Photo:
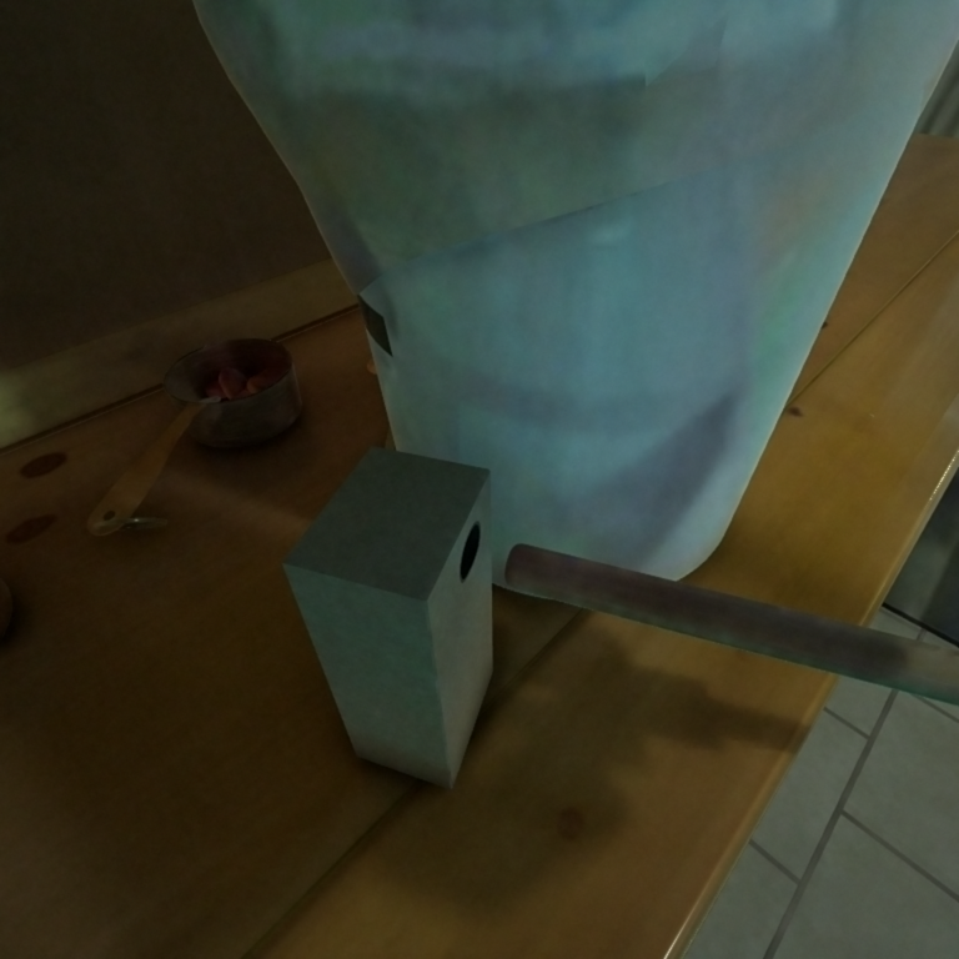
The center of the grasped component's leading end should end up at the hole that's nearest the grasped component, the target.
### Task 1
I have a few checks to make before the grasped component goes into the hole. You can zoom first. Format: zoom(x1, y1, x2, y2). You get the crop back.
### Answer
zoom(410, 450, 630, 670)
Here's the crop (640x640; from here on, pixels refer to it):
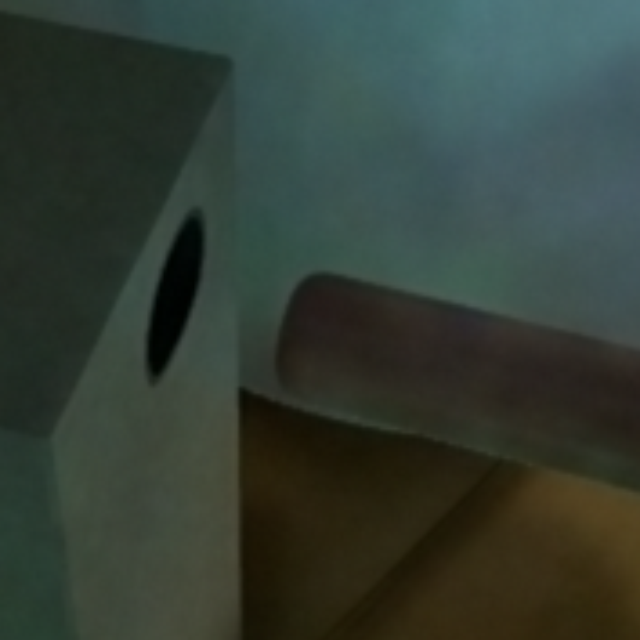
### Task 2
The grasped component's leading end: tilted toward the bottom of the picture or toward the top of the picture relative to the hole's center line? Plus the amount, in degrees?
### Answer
0°
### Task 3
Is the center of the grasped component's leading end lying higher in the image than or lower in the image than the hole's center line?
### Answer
lower
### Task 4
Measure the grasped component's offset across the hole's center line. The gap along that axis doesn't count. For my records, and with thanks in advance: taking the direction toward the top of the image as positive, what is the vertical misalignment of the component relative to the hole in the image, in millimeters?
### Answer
-0.6 mm
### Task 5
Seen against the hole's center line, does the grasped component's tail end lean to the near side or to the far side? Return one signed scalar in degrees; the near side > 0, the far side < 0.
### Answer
-6
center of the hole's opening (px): [176, 296]
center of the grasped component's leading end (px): [280, 328]
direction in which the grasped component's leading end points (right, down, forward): [-0.96, -0.21, 0.16]
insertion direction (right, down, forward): [-0.95, -0.19, 0.25]
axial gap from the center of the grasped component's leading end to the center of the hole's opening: 9.8 mm
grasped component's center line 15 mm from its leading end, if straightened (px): [450, 369]
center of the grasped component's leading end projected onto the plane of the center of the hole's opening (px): [174, 302]
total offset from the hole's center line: 0.6 mm
